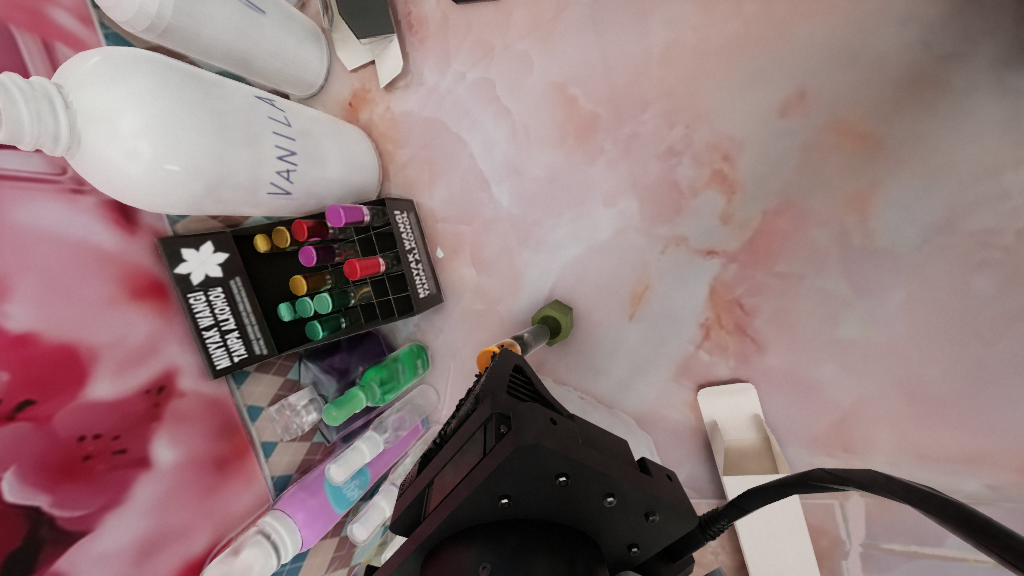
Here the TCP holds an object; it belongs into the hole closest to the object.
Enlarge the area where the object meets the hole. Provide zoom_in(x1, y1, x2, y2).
zoom_in(490, 280, 590, 380)
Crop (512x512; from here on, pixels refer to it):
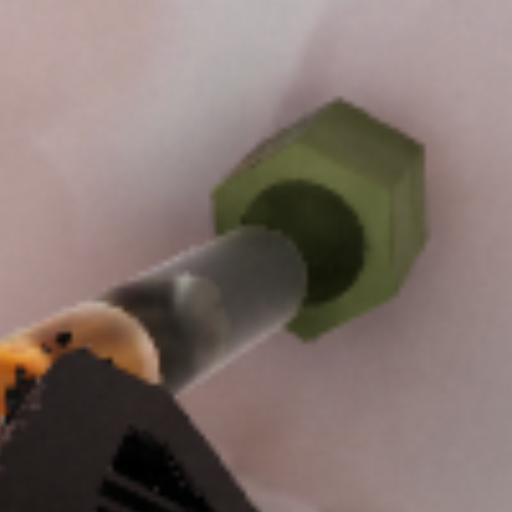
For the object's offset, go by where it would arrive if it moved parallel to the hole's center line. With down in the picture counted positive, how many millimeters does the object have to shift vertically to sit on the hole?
-5 mm
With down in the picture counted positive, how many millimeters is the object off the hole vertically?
5 mm
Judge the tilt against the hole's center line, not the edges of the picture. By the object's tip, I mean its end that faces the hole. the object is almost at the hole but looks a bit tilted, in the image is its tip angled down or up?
its tip is angled down.
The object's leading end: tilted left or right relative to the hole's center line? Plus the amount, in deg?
right, 5 degrees
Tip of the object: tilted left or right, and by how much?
Right by 5°
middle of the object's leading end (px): (259, 276)
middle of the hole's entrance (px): (301, 243)
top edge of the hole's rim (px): (302, 179)
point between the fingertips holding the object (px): (68, 425)
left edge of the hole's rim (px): (237, 236)
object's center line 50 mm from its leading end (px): (129, 349)
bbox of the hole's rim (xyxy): [238, 180, 365, 305]
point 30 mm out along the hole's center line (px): (250, 306)
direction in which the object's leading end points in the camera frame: [0.41, -0.06, 0.91]
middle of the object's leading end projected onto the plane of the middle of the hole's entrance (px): (266, 268)
